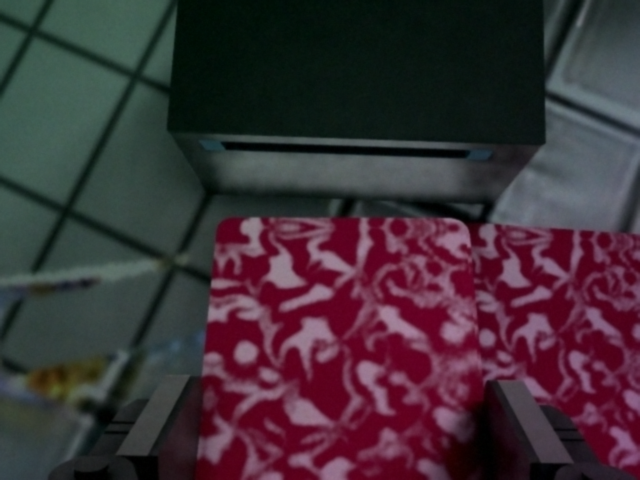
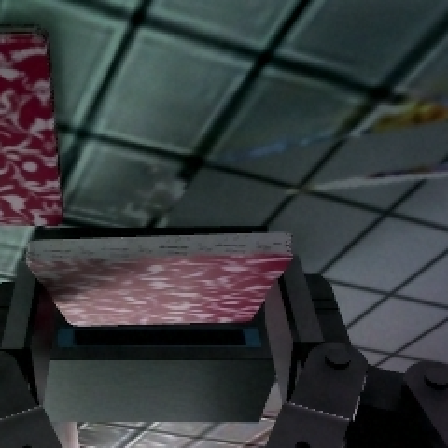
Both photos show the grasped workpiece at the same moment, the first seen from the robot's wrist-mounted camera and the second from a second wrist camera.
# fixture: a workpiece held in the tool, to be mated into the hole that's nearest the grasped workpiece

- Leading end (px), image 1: [343, 222]
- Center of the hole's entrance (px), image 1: [345, 150]
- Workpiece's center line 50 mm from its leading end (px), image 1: [341, 432]
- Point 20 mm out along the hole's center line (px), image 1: [342, 230]
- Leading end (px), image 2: [158, 317]
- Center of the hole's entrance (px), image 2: [158, 337]
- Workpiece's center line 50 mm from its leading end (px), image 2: [158, 284]
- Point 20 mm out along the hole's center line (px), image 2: [159, 309]
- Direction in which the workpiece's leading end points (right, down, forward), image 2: [0.07, 0.19, 0.98]
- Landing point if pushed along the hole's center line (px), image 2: [157, 342]
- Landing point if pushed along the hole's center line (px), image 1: [345, 147]
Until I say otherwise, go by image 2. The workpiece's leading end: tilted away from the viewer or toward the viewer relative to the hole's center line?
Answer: Away
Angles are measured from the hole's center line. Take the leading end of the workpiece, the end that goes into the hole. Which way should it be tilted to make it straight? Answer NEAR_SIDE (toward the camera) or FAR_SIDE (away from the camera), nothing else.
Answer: NEAR_SIDE
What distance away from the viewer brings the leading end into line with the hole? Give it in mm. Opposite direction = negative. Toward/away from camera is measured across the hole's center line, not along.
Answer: 2.2
